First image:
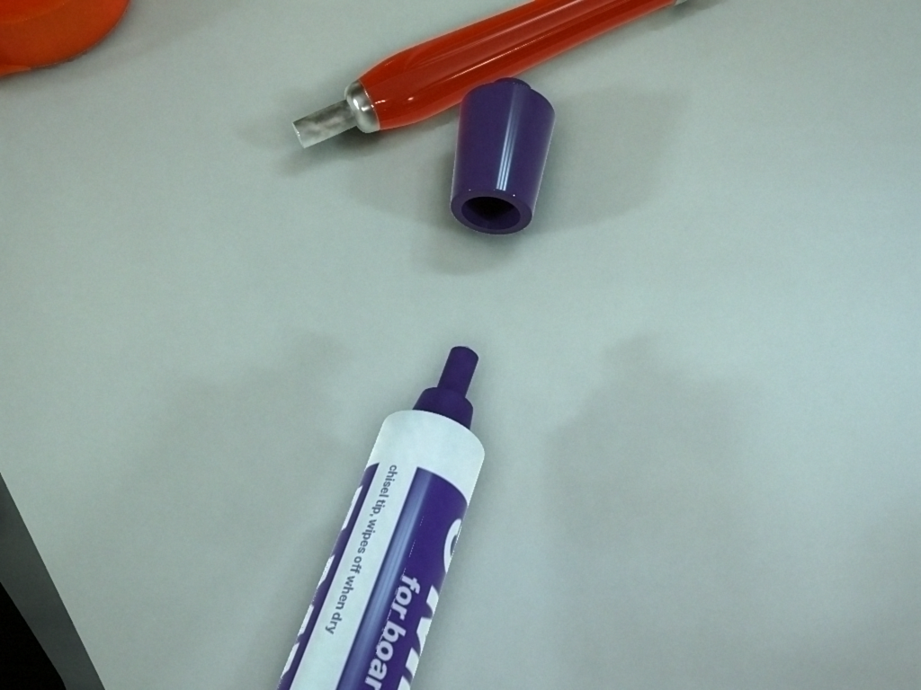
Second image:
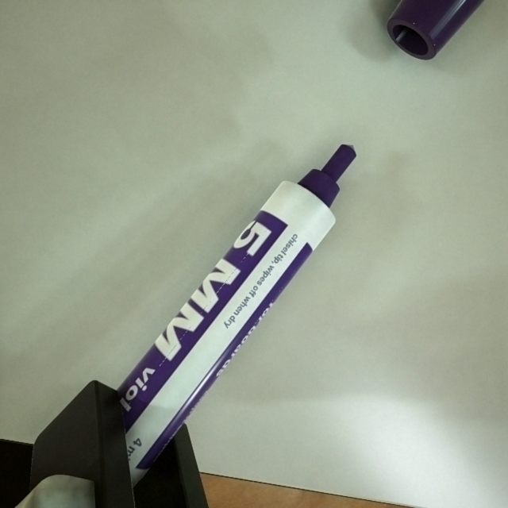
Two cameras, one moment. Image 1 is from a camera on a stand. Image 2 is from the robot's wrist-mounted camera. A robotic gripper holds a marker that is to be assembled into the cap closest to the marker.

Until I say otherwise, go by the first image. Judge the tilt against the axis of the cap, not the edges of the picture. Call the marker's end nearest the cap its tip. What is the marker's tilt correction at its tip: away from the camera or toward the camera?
The tip needs 9° toward the camera.
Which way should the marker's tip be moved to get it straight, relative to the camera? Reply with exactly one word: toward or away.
toward
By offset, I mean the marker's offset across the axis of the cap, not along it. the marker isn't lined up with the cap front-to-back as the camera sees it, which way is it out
forward, toward the camera
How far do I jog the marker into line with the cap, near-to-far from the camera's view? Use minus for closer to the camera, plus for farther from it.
+7.5 mm
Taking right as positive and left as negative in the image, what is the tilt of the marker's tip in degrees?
8°
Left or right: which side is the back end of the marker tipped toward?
Left
